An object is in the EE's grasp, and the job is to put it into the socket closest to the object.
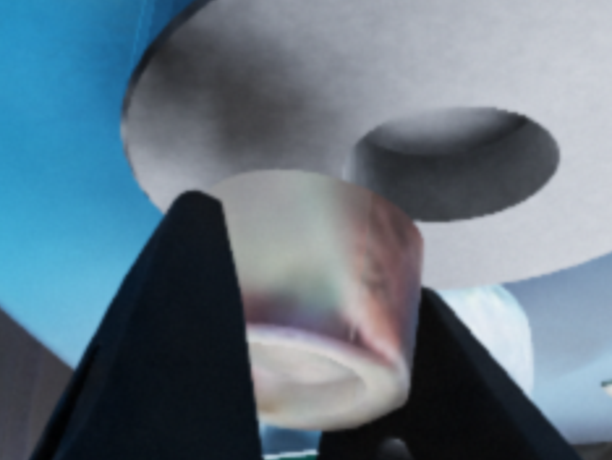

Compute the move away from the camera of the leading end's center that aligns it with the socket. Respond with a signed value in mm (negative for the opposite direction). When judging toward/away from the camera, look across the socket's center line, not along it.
2.5

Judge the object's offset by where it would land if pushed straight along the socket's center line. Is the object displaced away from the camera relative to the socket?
No

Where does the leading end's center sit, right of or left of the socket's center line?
Left

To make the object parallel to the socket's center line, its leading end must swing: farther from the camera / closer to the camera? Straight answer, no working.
Closer

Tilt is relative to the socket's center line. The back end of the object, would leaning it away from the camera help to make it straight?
Yes

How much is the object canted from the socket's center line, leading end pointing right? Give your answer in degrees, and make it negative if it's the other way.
8
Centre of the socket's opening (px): (450, 171)
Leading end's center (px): (309, 239)
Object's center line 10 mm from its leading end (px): (291, 335)
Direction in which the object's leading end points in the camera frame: [0.16, -0.75, 0.65]
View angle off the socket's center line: 59°
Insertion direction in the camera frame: [0.01, -0.81, 0.58]
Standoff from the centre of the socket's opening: 8.3 mm
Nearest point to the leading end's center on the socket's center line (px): (457, 244)
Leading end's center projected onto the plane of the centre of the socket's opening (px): (310, 165)
